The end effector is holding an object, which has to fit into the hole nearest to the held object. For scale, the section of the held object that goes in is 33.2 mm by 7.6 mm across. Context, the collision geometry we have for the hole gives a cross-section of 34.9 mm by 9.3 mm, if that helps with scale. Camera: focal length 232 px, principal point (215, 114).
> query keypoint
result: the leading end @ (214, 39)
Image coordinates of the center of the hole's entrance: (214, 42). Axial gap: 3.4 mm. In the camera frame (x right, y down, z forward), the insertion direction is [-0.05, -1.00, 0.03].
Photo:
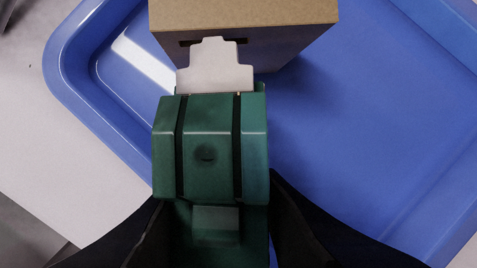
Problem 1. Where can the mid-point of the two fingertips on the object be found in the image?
(221, 182)

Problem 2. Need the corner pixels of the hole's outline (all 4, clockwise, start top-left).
(177, 40), (250, 37), (247, 43), (180, 47)

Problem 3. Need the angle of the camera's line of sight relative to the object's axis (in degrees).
69.5

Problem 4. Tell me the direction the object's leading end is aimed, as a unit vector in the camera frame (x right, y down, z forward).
[-0.02, -1.00, 0.04]

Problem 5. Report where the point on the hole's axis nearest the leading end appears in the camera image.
(214, 49)

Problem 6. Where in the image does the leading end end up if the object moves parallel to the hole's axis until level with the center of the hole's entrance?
(213, 31)

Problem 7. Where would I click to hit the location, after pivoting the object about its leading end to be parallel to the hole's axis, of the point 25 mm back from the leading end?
(216, 96)

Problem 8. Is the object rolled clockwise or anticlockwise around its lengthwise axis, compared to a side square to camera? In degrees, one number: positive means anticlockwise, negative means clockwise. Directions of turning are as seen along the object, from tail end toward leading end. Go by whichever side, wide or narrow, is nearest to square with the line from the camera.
+9.7

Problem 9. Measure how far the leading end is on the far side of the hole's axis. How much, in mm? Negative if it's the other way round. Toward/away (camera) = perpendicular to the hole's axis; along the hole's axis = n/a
-14.2

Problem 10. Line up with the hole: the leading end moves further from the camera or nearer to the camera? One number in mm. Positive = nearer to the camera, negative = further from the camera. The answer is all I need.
-14.2

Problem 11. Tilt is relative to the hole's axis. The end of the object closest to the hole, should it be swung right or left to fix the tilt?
It should be swung left.

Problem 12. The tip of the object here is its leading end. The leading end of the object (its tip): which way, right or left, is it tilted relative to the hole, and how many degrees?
Right, 1.7°

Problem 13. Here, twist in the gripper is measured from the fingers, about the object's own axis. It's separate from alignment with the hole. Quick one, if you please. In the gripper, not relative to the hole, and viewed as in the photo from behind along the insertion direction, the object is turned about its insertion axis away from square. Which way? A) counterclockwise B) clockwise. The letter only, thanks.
A

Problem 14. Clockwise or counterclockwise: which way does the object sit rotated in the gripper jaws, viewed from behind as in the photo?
Counterclockwise

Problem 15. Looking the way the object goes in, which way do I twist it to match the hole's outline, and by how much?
Clockwise, 9.8°

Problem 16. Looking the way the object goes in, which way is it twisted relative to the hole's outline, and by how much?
Counterclockwise, 9.8°
